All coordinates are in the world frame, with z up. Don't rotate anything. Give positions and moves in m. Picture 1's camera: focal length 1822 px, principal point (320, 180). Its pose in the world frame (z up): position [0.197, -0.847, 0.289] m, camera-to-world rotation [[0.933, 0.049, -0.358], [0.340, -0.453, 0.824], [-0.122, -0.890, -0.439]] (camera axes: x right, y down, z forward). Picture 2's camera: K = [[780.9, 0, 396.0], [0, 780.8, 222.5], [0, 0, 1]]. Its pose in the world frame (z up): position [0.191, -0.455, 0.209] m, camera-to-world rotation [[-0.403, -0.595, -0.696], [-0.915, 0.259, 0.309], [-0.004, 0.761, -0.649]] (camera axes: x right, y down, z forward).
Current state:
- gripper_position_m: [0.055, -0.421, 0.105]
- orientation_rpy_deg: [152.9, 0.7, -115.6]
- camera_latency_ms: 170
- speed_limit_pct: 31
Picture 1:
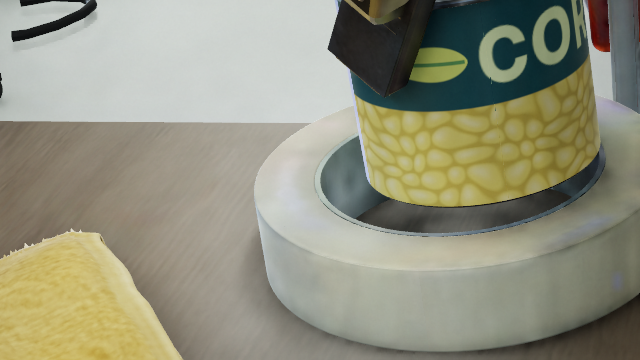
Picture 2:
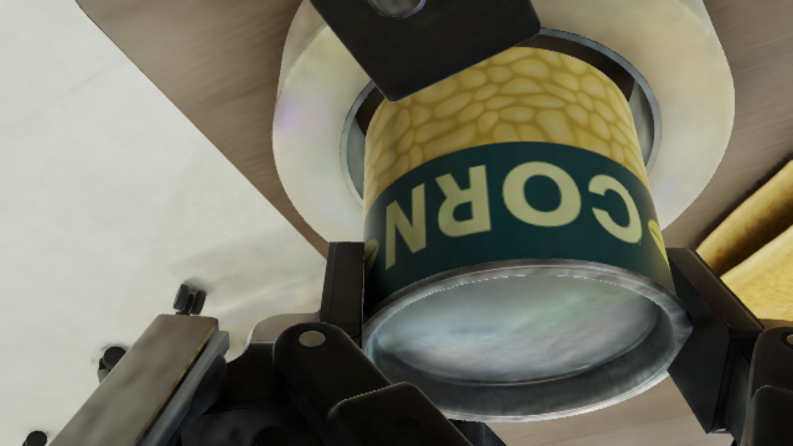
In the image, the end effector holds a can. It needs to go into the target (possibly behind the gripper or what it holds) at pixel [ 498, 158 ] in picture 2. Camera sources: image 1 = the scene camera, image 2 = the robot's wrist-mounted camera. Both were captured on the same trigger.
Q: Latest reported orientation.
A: [152.9, 0.7, -115.6]

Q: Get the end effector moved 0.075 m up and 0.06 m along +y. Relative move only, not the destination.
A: [0.000, 0.060, 0.075]
